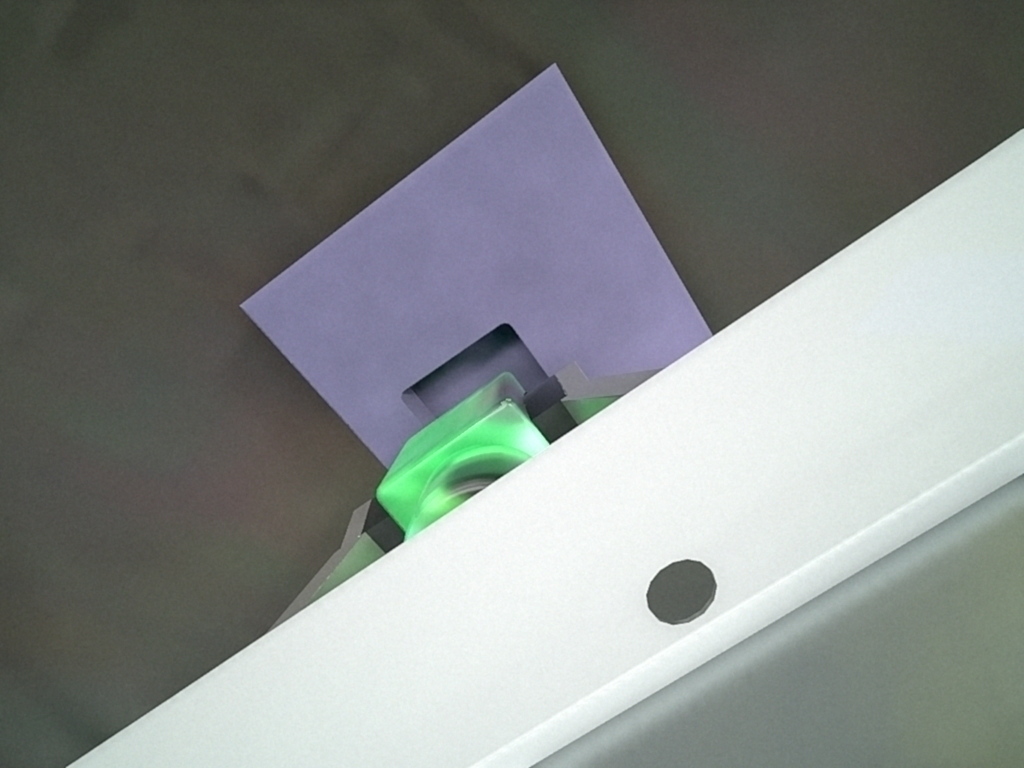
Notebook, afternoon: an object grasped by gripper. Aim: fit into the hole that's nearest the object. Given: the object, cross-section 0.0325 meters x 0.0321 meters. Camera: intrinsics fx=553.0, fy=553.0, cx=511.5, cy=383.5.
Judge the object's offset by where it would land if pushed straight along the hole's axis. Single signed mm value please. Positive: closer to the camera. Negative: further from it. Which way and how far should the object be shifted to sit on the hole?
10

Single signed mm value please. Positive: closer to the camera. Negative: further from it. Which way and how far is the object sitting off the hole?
-10

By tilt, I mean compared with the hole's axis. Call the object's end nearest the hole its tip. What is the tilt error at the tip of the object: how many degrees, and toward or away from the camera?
10° away from the camera

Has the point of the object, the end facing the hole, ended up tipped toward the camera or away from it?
Away from it

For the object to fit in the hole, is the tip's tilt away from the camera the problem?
Yes

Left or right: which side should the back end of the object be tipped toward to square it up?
Right
